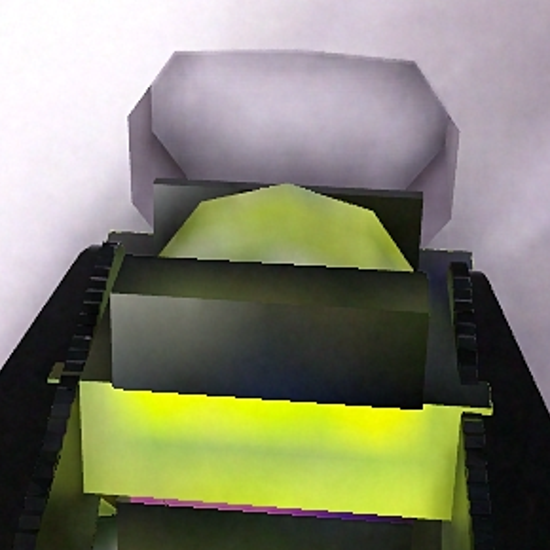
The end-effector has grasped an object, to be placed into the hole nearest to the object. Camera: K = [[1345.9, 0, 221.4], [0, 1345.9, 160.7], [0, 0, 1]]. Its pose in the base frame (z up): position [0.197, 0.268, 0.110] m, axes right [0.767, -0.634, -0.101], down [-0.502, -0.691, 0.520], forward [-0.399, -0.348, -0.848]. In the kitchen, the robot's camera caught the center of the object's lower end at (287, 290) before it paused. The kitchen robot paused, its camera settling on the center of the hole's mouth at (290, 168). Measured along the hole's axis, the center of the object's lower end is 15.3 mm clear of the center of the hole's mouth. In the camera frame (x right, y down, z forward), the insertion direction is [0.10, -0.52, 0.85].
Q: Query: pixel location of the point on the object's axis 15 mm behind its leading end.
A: (270, 415)

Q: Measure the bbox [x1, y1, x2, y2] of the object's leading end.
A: [110, 230, 471, 349]

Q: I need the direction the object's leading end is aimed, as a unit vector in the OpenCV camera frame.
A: [0.11, -0.39, 0.91]

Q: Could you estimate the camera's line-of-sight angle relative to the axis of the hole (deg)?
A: 32°

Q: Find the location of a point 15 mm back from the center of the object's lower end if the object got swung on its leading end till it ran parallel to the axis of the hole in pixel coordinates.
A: (271, 444)

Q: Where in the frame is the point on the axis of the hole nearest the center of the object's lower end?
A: (277, 286)

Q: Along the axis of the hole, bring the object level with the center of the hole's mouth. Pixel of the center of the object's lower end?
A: (298, 172)

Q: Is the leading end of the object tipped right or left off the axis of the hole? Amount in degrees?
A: Right, 1°

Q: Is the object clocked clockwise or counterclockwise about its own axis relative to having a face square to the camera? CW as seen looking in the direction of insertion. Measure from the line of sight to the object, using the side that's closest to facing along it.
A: Counterclockwise

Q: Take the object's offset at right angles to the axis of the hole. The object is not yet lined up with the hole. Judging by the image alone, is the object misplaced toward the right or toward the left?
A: Toward the right

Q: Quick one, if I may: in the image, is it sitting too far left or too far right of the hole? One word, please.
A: right

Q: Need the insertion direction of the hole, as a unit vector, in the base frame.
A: [0.00, 0.00, -1.00]

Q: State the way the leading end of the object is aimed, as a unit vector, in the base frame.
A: [-0.08, -0.12, -0.99]

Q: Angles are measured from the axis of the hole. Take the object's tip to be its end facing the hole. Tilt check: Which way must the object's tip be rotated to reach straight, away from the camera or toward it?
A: The tip must be rotated 8° toward the camera.

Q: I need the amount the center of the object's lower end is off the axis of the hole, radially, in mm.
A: 0.7 mm
